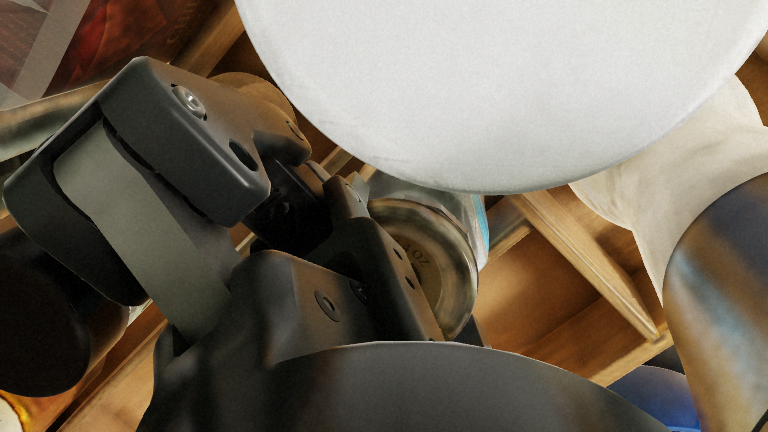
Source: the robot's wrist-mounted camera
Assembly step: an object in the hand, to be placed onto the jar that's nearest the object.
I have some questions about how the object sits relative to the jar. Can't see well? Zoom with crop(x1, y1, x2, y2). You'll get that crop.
crop(260, 152, 540, 432)
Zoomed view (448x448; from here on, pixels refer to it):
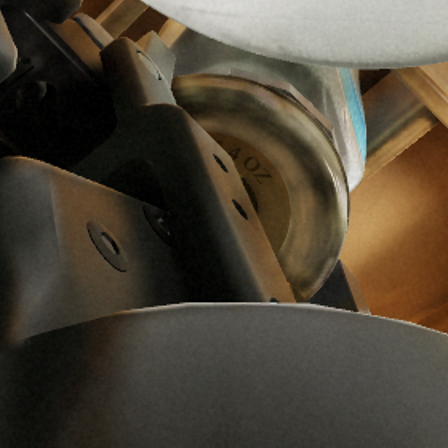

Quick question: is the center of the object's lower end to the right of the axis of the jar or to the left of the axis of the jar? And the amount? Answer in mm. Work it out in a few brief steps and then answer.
Leading end at [213, 201], jar at [229, 181]
Gap along the axis ≈ 8.9 mm
Pushed straight on, it lands at [219, 179]
Its miss has a component of 10.9 px to the left
Scale that way ≈ 5.17 px/mm
Offset = 10.9 / 5.17 = 2.1 mm
=> 2.1 mm left

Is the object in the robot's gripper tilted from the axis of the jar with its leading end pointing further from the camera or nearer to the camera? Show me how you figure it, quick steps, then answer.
Leading end at [213, 201]
10 mm back along its center line: [206, 225]
If it were straight, that would be at [205, 228]
The difference has a component of 3.0 px nearer to the camera
At about 4.93 px/mm, that's 3.0 / 4.93 = 0.6 mm
Its back end leans asin(0.6 / 10) = 3° that way, so its leading end points further from the camera
=> Further
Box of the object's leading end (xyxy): [80, 72, 349, 318]
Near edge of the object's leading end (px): [245, 76]
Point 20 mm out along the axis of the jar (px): [216, 233]
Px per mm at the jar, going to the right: 5.2
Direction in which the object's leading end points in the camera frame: [0.13, -0.33, 0.94]
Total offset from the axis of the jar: 2.1 mm
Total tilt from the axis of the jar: 4°
